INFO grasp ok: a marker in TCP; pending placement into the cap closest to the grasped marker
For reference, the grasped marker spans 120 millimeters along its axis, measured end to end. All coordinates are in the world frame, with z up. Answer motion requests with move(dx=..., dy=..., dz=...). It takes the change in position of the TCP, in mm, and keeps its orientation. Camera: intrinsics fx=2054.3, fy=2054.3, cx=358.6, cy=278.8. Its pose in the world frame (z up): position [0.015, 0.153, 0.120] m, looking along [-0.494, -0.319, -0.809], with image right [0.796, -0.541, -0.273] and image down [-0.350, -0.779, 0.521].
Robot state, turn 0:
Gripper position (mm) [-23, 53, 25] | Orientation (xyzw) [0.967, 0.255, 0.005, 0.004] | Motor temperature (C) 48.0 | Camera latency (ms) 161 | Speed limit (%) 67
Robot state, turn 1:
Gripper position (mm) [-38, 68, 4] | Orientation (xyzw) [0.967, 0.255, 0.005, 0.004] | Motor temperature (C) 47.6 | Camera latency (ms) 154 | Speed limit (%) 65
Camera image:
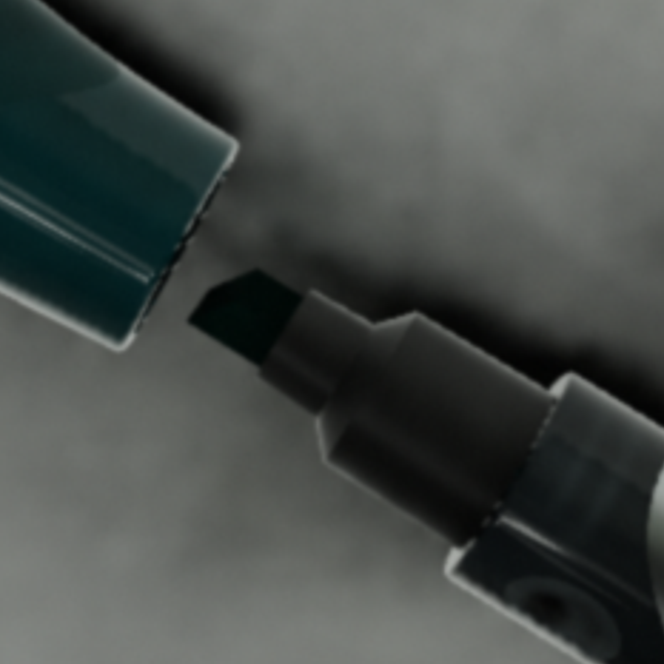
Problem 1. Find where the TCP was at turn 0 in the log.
[-23, 53, 25]

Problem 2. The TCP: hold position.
move(dx=0, dy=0, dz=0)
